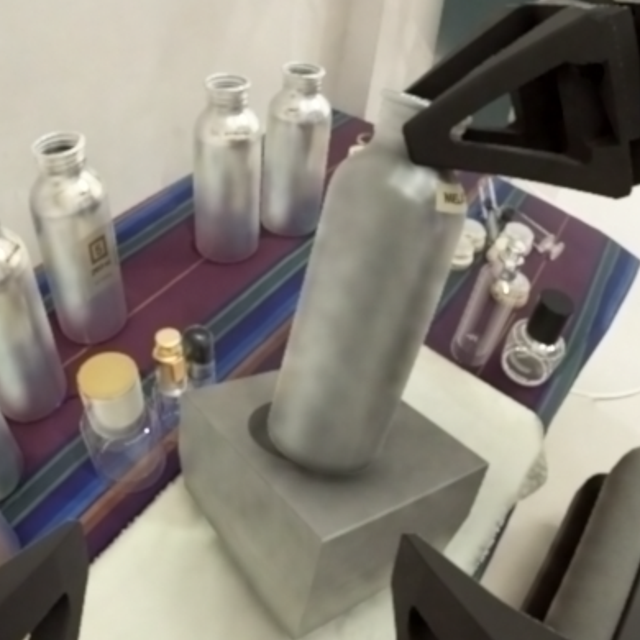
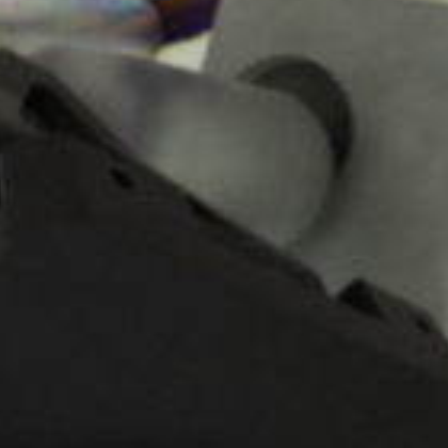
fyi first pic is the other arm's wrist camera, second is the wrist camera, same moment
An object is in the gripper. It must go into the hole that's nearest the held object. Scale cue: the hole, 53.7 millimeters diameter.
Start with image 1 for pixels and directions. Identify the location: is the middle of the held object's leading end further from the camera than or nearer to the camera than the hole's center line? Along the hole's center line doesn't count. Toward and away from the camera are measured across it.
Nearer
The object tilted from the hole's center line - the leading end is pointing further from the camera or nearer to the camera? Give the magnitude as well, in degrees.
Further, 1.2°
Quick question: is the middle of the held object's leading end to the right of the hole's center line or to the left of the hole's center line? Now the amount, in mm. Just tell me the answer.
Right, 9.4 mm
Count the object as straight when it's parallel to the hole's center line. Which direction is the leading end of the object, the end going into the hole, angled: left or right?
left
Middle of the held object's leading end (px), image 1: (323, 437)
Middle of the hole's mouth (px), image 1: (304, 429)
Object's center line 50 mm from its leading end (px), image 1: (355, 343)
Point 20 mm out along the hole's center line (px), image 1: (310, 393)
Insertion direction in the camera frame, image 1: [-0.11, 0.86, 0.50]
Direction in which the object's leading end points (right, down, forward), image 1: [-0.21, 0.82, 0.52]
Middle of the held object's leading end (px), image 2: (262, 167)
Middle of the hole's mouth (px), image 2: (278, 130)
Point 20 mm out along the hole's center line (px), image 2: (252, 120)
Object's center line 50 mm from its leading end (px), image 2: (192, 164)
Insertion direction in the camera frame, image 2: [0.53, 0.25, 0.81]
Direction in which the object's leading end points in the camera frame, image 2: [0.50, 0.15, 0.85]
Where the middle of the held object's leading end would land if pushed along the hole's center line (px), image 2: (268, 168)
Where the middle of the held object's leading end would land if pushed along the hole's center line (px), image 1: (321, 445)
